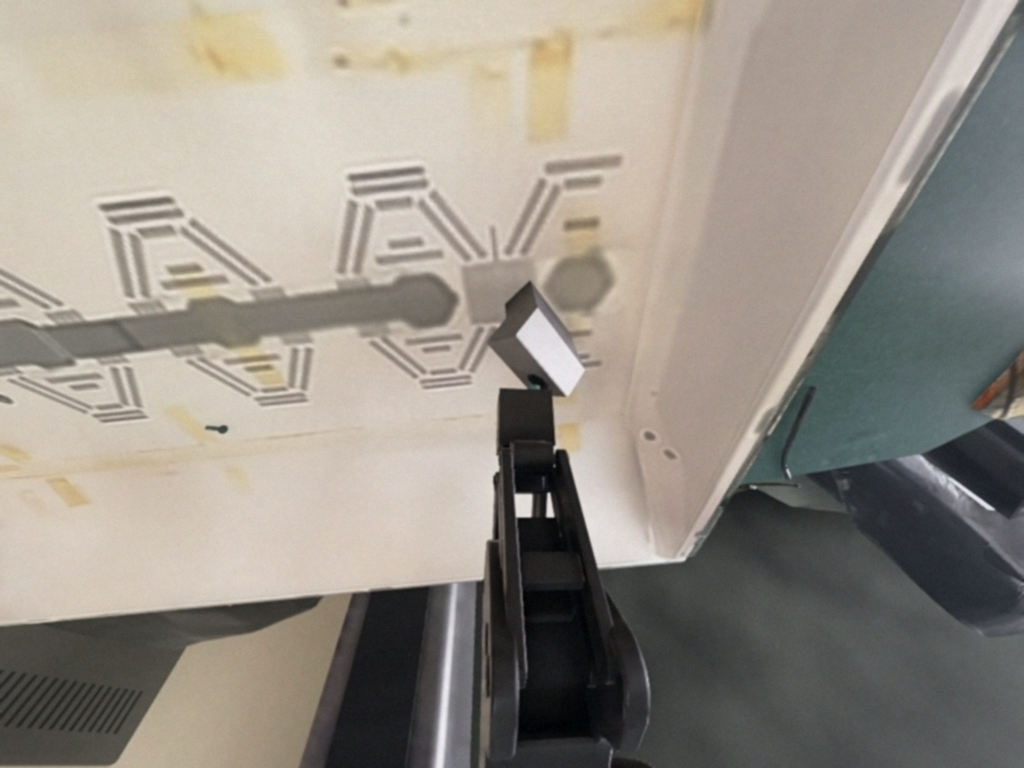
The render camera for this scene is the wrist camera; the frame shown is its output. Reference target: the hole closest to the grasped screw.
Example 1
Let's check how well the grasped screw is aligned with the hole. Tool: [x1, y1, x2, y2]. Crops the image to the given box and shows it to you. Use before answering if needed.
[490, 320, 590, 420]
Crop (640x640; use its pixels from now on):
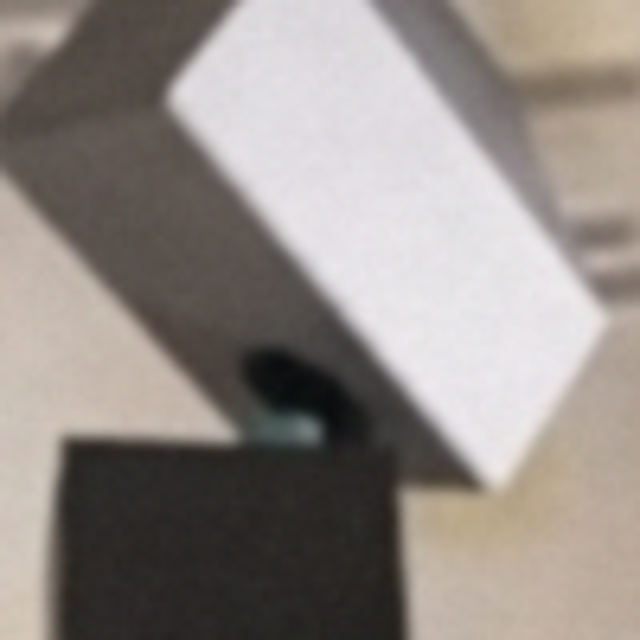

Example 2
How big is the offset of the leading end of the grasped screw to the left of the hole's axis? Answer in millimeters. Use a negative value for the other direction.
0.3

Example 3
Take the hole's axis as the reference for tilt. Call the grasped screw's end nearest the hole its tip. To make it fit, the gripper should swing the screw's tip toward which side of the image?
Right

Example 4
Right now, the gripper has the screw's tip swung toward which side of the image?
Left

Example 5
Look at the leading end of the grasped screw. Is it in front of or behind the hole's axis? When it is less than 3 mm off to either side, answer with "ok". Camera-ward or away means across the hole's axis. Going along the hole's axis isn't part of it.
ok

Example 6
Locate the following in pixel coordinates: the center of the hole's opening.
[305, 399]

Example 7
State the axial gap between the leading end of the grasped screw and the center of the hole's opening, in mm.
2.2

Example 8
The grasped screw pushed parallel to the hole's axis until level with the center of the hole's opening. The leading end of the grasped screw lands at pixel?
[301, 394]

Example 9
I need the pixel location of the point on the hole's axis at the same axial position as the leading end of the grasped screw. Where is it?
[286, 427]
